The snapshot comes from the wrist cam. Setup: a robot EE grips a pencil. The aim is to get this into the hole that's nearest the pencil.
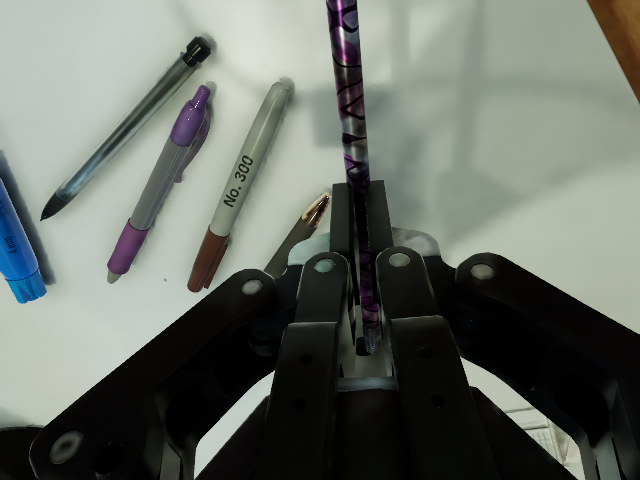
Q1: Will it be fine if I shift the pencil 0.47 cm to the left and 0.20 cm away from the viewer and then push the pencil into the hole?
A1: No. Swing the pencil's back end 4 degrees away from the viewer, pivoting on its leading end. Then make that move, and guide it straight in.
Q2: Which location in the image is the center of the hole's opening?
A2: (363, 346)
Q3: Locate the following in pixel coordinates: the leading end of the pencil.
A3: (373, 348)
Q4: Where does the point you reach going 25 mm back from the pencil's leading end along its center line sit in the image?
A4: (370, 312)
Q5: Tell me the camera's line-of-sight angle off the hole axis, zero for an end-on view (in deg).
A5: 41 degrees
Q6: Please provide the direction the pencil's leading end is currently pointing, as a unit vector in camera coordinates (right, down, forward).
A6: [0.14, 0.78, 0.61]
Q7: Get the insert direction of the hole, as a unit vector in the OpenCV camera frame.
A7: [0.14, 0.82, 0.55]
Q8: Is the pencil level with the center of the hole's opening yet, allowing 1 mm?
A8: yes
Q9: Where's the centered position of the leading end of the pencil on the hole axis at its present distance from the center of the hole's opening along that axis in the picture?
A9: (363, 345)
